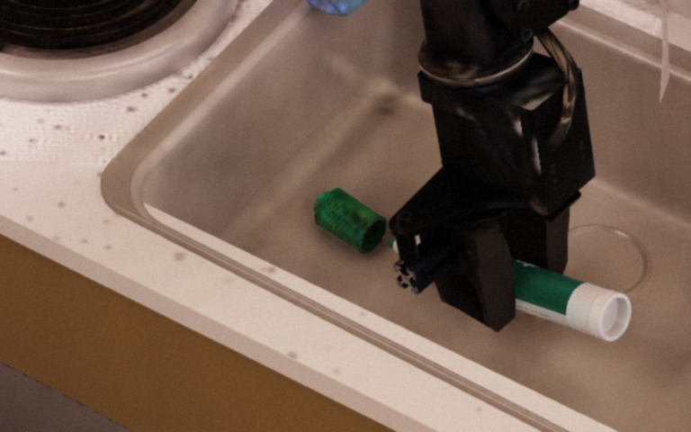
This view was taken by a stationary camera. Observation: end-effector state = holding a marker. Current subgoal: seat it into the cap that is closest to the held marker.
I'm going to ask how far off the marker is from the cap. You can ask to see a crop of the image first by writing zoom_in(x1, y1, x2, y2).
zoom_in(320, 190, 420, 290)
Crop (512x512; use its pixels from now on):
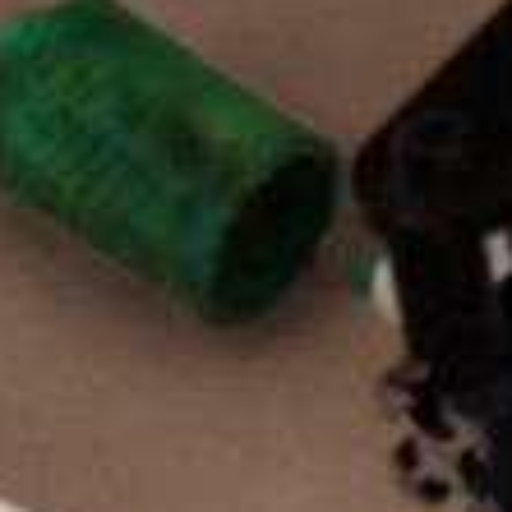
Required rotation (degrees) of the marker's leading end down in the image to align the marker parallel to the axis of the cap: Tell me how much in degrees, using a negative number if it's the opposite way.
-11
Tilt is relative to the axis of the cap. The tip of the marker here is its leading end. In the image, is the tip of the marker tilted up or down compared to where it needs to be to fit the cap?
down
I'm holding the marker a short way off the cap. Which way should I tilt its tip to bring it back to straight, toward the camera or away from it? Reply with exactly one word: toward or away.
toward
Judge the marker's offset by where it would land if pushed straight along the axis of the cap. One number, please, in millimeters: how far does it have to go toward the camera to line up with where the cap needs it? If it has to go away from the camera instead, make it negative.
+1.3 mm
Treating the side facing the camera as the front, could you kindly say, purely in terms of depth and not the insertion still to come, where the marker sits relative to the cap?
Behind it
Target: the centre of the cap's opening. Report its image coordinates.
(272,235)
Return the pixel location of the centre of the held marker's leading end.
(359,269)
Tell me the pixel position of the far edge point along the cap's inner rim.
(306,257)
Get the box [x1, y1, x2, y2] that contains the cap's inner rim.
[210, 153, 333, 316]
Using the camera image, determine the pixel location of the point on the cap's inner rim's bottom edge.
(221,313)
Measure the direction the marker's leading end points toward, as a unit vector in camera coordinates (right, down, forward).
[-0.70, -0.23, 0.67]
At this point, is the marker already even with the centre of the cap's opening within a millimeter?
no
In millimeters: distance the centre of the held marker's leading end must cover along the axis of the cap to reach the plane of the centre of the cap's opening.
7.1 mm
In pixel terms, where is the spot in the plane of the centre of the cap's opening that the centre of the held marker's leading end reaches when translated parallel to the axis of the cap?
(288,223)
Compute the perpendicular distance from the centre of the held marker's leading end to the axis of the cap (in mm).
1.9
